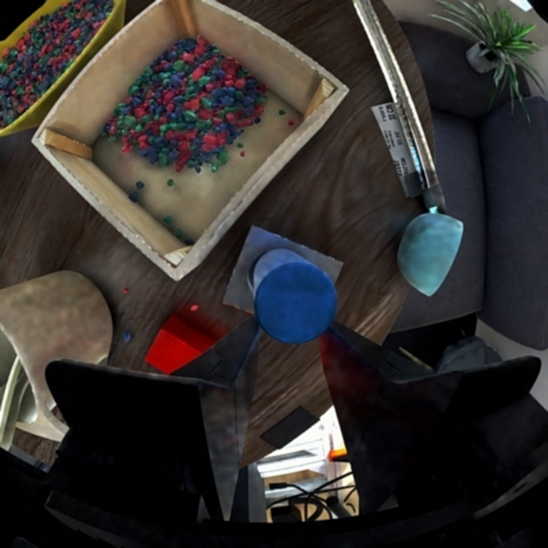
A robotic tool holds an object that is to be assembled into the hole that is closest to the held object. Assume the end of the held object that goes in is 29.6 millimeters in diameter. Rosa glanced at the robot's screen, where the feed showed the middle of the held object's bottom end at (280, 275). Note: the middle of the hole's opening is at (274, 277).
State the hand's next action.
Move the object 3 mm left and 2 mm down in the image. Then push it straight in.
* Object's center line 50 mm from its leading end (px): (293, 297)
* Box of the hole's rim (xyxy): [247, 250, 301, 303]
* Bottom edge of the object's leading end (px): (280, 300)
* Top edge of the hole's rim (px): (274, 250)
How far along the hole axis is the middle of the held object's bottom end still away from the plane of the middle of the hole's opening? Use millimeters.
Unclear from nearly end-on: about 0 to 14 mm. A side view would settle it.
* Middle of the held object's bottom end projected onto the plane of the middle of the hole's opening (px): (279, 274)
